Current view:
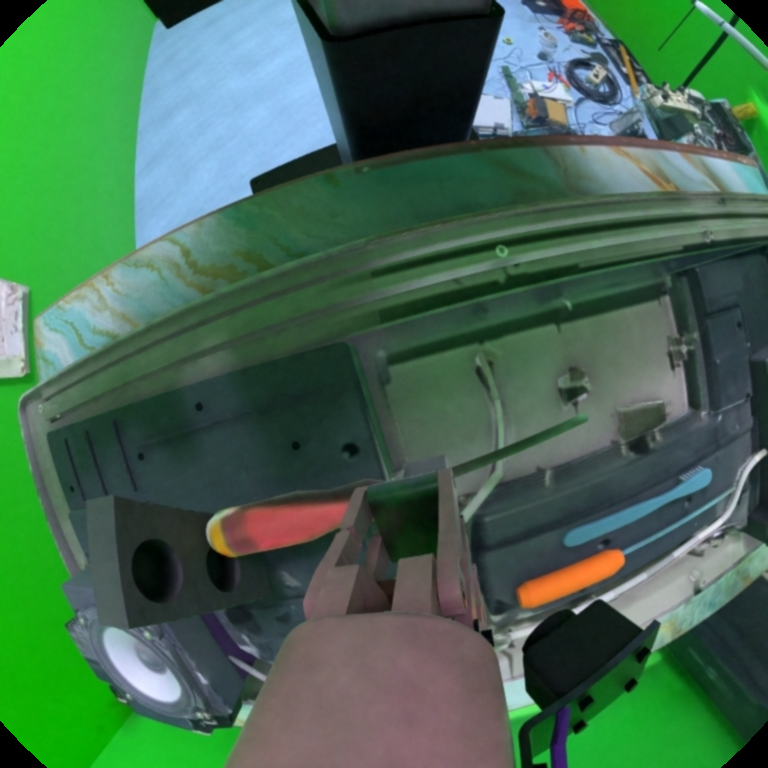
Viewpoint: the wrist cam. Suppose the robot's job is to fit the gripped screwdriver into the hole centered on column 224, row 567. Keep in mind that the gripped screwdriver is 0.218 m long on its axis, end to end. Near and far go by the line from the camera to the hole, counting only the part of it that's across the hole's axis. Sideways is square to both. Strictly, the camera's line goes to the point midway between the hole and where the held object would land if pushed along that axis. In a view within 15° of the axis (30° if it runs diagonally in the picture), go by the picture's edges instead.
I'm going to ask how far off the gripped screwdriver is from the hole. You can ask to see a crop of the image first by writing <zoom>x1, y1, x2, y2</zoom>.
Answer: <zoom>130, 400, 360, 630</zoom>
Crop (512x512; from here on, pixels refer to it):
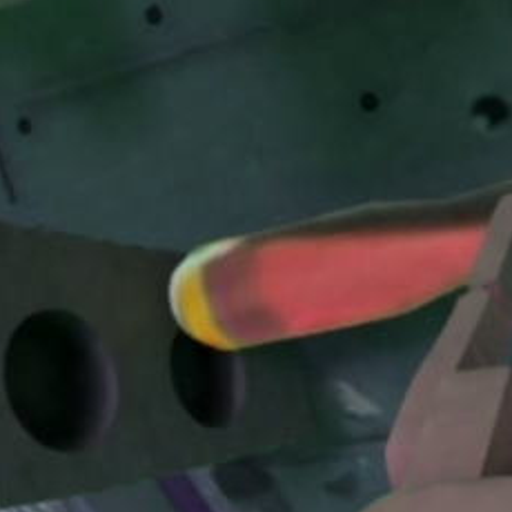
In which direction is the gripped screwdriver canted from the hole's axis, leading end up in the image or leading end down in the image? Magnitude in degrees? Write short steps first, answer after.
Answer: Leading end at (195, 301)
50 mm back along its center line: (364, 268)
If it were straight, that would be at (364, 271)
The difference has a component of 3.6 px up in the image
At about 4.21 px/mm, that's 3.6 / 4.21 = 0.9 mm
Its tail end leans asin(0.9 / 50) = 1° that way, so its leading end points down in the image
Final answer: down, 1 deg
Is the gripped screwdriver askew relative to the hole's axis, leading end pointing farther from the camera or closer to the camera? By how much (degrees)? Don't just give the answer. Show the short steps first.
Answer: If it were straight, the gripped screwdriver would be seen about 54° from end-on
It's seen about 55° from end-on
Its tail end leans 55 - 54 = 1° farther from the camera, so its leading end points closer to the camera
Final answer: closer, 1 deg
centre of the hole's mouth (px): (209, 371)
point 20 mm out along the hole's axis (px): (273, 364)
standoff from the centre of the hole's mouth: 1.0 mm
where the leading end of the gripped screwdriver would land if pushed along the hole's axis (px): (192, 302)
